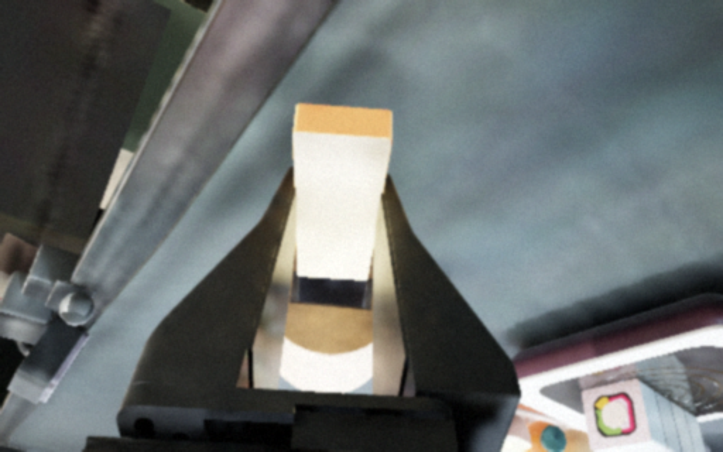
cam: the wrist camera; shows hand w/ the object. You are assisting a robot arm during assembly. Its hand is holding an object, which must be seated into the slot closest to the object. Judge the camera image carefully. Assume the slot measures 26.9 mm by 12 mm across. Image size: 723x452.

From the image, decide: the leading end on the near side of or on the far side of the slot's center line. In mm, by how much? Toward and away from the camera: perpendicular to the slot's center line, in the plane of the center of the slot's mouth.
4.3 mm to the near side
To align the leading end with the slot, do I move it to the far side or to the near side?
Far side
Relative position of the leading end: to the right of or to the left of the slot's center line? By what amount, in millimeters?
0.4 mm left
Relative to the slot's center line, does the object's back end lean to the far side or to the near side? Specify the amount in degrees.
2 degrees to the near side
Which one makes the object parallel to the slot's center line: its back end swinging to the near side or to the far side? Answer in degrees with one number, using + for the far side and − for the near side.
+2
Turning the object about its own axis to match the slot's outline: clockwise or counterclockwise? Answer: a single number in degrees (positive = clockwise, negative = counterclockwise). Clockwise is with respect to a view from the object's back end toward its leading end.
+2
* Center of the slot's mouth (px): (332, 290)
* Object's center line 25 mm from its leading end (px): (335, 228)
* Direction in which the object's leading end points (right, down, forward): [-0.07, 0.54, 0.84]
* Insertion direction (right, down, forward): [-0.09, 0.57, 0.82]
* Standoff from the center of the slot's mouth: 25.4 mm
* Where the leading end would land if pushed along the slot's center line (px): (329, 300)
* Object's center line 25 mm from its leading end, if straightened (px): (336, 226)
